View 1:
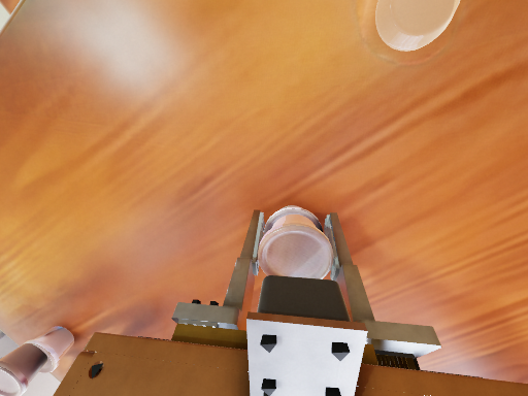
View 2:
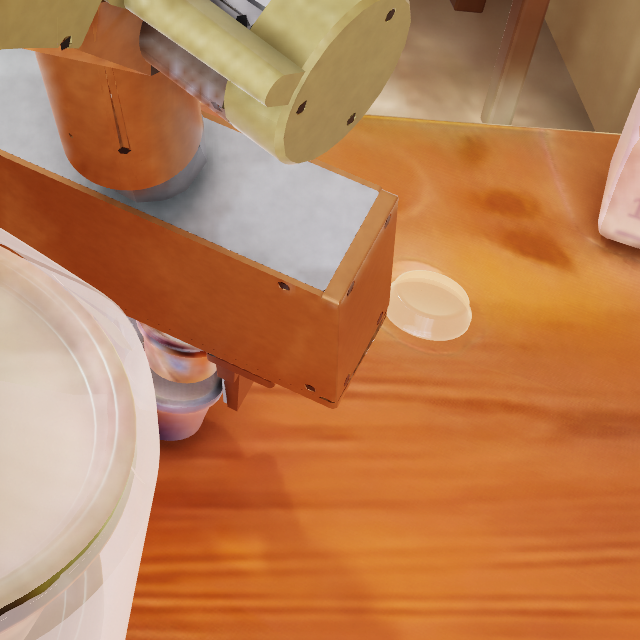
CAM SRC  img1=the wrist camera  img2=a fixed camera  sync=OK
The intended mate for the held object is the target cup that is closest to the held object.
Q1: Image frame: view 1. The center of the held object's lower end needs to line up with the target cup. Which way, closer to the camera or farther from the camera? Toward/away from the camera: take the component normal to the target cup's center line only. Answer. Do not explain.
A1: farther

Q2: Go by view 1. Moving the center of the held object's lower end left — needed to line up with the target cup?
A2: yes

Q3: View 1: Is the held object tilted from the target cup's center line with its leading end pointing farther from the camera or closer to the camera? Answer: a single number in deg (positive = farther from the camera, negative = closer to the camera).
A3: -6
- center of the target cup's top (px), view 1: [293, 237]
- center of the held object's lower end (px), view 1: [293, 234]
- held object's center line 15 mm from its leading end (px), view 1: [294, 247]
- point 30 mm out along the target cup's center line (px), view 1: [294, 263]
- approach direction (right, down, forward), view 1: [0.11, -0.28, 0.96]
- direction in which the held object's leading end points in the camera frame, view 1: [0.12, -0.37, 0.92]
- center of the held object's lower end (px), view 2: [182, 357]
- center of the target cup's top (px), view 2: [175, 370]
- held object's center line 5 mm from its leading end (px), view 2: [183, 348]
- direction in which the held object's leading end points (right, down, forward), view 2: [-0.17, 0.70, 0.69]
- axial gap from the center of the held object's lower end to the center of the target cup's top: 4 mm
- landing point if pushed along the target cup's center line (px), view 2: [180, 364]
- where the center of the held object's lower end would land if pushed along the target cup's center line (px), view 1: [293, 231]
